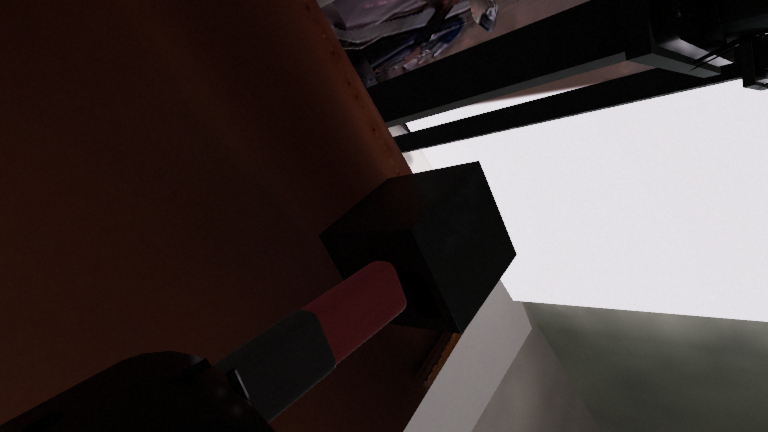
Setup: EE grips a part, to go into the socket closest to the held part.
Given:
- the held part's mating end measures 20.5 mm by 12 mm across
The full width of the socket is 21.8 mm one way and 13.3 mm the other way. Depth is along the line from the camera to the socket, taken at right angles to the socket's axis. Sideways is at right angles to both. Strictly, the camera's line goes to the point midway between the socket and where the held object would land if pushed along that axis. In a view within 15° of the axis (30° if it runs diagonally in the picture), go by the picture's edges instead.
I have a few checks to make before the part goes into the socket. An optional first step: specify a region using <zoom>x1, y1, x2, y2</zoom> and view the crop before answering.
<zoom>210, 112, 530, 432</zoom>
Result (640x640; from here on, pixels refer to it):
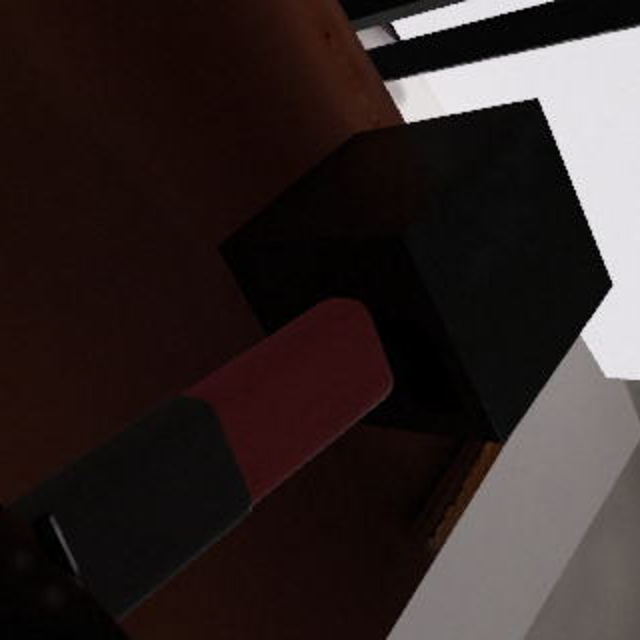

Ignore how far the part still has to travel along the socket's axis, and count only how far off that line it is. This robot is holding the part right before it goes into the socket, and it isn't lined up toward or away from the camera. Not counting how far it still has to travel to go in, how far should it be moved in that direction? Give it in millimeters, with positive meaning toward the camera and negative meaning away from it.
-3.1 mm

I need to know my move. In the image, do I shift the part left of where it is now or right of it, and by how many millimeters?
Right of it, 10.8 mm

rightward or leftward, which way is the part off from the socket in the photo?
leftward

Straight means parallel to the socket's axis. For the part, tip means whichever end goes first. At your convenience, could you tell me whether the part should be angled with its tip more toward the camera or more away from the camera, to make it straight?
Toward

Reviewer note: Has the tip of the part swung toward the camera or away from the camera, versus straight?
The tip has swung 2° away from the camera.

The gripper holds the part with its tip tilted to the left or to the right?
The tip is tilted to the right.

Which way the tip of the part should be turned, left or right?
It should be turned to the left.
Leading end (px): x=367, y=338
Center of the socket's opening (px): x=420, y=367
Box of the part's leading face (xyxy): [337, 295, 397, 382]
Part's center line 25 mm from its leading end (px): x=267, y=415
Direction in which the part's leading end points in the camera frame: [0.67, -0.41, 0.62]
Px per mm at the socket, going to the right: 5.4
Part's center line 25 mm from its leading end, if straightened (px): x=280, y=432
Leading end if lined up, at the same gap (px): x=405, y=385
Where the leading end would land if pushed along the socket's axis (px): x=383, y=321
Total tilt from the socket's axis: 8°
